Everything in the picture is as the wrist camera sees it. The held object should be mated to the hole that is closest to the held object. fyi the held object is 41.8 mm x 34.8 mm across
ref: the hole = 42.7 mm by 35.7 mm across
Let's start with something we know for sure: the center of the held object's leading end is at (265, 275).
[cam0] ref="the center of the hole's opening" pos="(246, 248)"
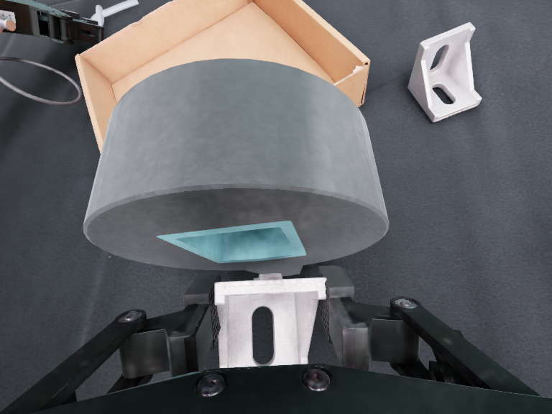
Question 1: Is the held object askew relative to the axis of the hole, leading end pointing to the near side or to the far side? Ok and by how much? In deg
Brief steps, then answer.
If it were straight, the held object would be seen about 82° from end-on
It's seen about 88° from end-on
Its tail end leans 88 - 82 = 6° to the far side, so its leading end points to the near side
So: near side, 6°
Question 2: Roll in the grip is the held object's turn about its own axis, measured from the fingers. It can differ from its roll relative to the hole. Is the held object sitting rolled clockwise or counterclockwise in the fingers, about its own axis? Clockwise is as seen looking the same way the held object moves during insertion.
clockwise
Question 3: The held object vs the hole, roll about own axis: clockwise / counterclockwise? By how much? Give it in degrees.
clockwise, 20°
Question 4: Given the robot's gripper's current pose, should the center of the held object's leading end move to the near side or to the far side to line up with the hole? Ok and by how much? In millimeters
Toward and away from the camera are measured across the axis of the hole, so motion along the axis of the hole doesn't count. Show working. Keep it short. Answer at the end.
Leading end at (265, 275), hole at (246, 248)
Gap along the axis ≈ 10.8 mm
Pushed straight in, it lands at (264, 248)
Its miss has a component of 0.7 px to the far side
Scale that way ≈ 0.62 px/mm
Offset = 0.7 / 0.62 = 1.1 mm
So: near side, 1.1 mm
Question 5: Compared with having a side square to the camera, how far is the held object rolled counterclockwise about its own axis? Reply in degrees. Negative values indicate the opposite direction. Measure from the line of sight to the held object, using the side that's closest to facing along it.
-6
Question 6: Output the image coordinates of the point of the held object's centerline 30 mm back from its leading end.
(268, 364)
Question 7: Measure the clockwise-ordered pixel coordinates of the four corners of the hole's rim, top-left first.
(174, 238), (279, 226), (298, 254), (224, 261)
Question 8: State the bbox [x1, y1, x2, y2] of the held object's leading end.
[252, 272, 282, 278]
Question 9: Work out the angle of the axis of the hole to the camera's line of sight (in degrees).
76°
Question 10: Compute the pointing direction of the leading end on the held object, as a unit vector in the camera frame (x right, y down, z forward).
[-0.05, -0.96, 0.29]
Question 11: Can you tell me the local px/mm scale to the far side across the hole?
0.6
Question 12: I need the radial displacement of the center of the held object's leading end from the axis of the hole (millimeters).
7.3 mm
